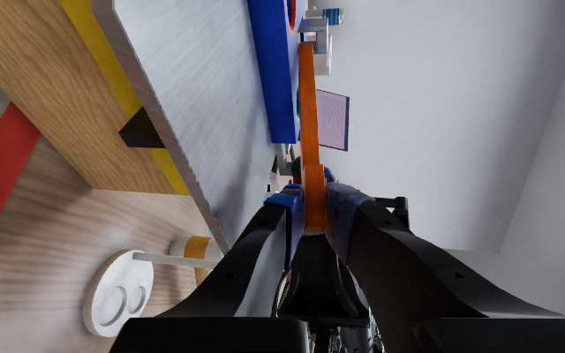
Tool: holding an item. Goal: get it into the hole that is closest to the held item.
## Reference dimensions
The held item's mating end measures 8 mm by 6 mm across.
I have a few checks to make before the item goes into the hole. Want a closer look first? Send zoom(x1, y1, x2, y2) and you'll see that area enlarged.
zoom(250, 0, 350, 100)
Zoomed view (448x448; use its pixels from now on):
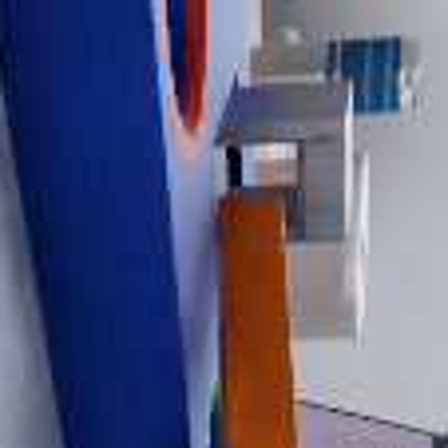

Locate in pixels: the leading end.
x=248, y=208

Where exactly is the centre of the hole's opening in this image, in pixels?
x=255, y=185

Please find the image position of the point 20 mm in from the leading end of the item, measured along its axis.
x=252, y=341

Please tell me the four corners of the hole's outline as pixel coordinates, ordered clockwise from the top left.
x=210, y=148, x=297, y=144, x=298, y=221, x=215, y=224

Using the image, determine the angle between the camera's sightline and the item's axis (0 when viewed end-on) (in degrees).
47

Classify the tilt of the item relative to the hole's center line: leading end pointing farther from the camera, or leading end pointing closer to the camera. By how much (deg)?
24° closer

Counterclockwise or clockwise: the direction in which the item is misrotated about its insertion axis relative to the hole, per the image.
clockwise

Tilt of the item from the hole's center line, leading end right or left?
left

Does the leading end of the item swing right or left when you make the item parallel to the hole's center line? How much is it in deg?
14° right

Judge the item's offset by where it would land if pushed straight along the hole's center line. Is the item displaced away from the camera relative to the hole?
No
